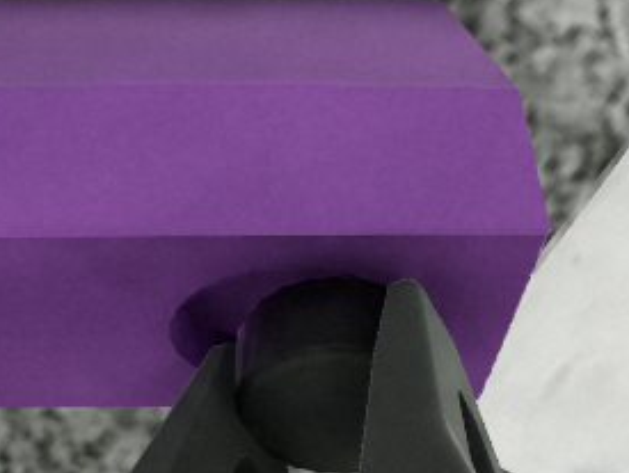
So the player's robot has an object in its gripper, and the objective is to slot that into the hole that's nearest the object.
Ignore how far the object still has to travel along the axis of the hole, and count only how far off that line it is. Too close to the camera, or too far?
Too close.

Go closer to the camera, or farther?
Farther.

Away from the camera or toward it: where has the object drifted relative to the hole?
Toward it

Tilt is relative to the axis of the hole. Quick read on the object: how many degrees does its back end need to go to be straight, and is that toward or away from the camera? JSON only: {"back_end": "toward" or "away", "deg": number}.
{"back_end": "away", "deg": 12.4}

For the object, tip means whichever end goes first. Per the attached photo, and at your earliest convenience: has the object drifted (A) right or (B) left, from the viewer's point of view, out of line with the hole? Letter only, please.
A

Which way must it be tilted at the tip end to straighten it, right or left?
left
